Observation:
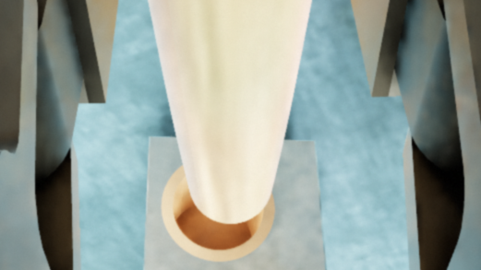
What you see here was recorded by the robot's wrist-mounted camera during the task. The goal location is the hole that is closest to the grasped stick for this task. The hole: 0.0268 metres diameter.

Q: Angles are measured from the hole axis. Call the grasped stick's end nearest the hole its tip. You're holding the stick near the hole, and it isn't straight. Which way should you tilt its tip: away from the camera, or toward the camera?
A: toward
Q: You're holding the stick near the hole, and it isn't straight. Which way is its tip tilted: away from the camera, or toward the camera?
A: away
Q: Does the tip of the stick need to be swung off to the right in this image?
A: No.
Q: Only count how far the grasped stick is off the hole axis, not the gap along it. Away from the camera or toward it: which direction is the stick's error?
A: Away from the camera.
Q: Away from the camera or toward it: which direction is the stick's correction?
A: Toward the camera.
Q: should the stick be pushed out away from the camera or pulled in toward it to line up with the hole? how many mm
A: pulled in toward the camera, 1.0 mm
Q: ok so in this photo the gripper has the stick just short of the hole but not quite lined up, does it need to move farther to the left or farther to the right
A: farther to the left
